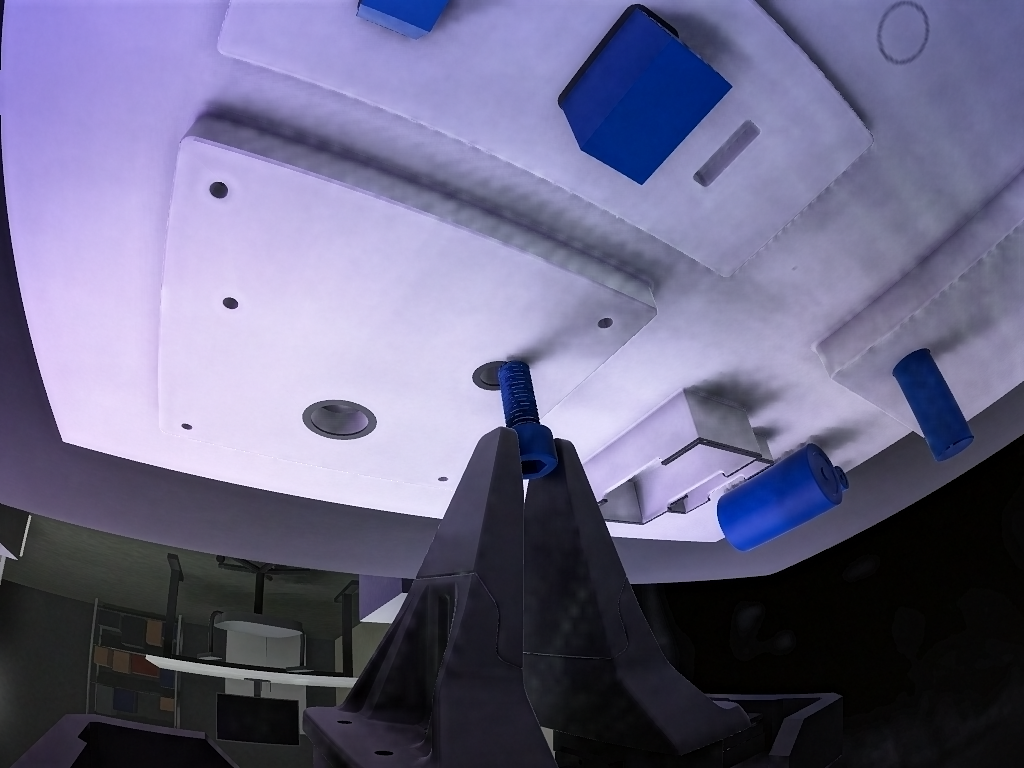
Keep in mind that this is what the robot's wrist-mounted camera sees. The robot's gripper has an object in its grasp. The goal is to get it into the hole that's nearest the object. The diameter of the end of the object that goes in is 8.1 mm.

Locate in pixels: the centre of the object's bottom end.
(513,369)
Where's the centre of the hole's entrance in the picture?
(496,376)
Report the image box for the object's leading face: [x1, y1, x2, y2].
[497, 359, 529, 379]
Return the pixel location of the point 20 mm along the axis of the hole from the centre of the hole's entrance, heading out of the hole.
(504,442)
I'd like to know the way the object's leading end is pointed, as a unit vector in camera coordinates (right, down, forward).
[-0.13, -0.79, 0.60]
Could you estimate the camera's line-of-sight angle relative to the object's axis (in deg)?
51.8
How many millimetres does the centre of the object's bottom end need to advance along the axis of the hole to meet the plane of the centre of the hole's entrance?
1.6 mm
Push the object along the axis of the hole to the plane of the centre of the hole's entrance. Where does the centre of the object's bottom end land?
(512,364)
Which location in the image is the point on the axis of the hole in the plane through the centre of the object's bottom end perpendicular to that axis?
(497,381)
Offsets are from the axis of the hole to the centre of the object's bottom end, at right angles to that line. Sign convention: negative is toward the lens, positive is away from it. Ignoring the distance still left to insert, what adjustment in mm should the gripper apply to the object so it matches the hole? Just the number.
4.3
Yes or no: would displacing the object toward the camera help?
No
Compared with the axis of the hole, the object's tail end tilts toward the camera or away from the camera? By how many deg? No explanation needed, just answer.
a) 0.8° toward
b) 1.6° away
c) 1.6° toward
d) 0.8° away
c
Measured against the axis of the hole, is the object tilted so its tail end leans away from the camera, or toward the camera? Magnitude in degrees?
1.6° toward
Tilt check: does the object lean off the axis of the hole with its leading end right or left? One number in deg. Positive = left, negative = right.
1.8
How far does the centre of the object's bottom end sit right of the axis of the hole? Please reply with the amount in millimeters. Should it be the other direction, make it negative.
4.5
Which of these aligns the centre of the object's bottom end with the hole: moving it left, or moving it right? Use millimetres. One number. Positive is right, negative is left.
-4.5
